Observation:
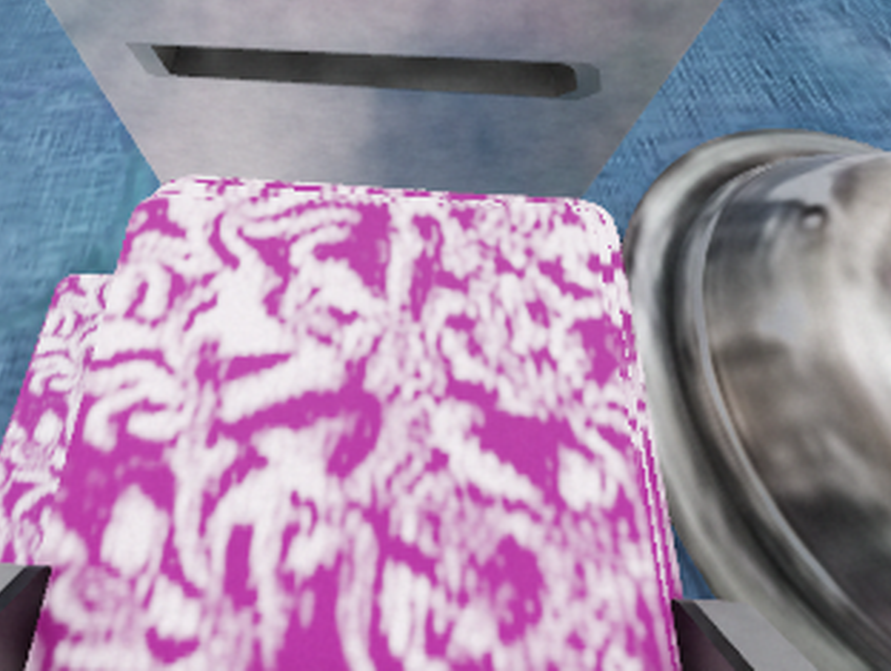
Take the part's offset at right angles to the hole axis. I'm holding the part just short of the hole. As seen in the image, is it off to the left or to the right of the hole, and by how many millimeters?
To the right, 3.4 mm
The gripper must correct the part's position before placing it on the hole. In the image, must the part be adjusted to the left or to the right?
To the left
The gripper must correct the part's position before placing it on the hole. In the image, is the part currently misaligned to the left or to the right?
To the right
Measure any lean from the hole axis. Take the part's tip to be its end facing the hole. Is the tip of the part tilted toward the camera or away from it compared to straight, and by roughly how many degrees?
Toward the camera, 2°
